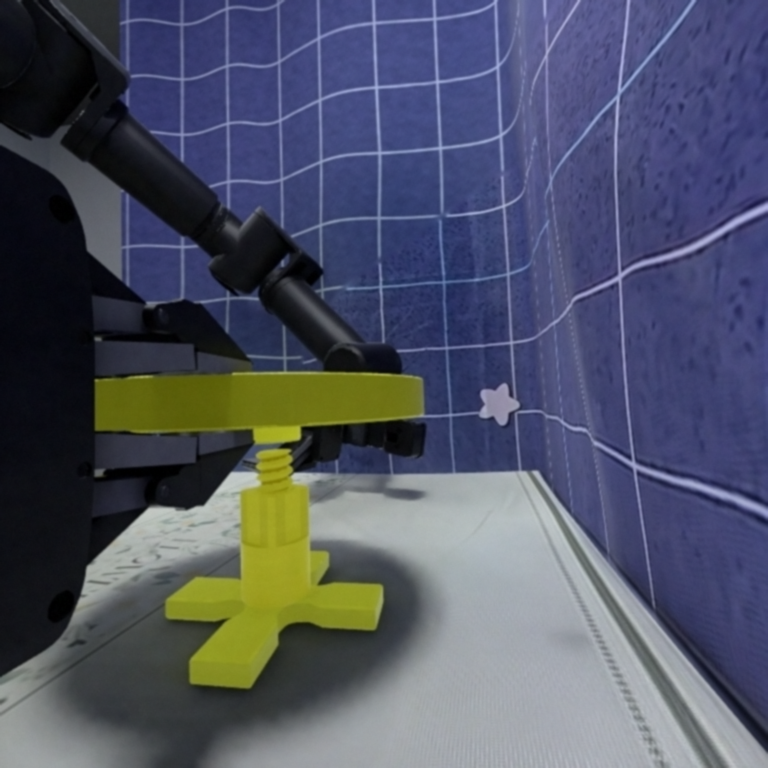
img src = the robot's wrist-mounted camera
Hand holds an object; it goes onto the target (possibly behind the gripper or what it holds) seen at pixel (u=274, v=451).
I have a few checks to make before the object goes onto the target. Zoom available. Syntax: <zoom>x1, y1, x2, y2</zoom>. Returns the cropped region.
<zoom>220, 360, 340, 480</zoom>
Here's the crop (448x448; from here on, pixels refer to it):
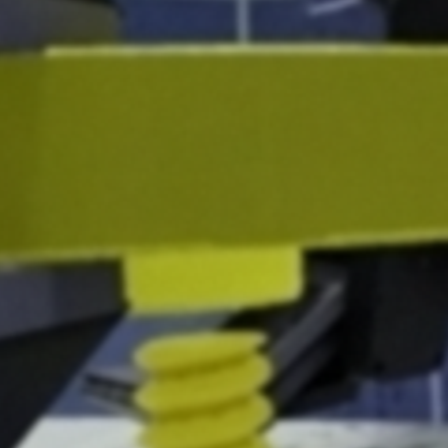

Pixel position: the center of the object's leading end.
(172, 301)

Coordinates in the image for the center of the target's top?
(202, 340)

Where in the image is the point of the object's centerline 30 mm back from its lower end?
(168, 118)

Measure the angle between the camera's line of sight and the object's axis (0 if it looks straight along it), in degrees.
85.3°

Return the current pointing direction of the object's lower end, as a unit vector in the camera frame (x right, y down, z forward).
[0.03, 1.00, -0.05]

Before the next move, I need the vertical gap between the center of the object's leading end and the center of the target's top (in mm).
7 mm

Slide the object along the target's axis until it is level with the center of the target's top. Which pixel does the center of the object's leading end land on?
(173, 346)

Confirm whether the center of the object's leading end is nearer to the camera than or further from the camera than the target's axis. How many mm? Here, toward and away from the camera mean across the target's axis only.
Hard to tell from this view: somewhere between 7 mm nearer and 13 mm further. I'd look again from closer, or from another side.
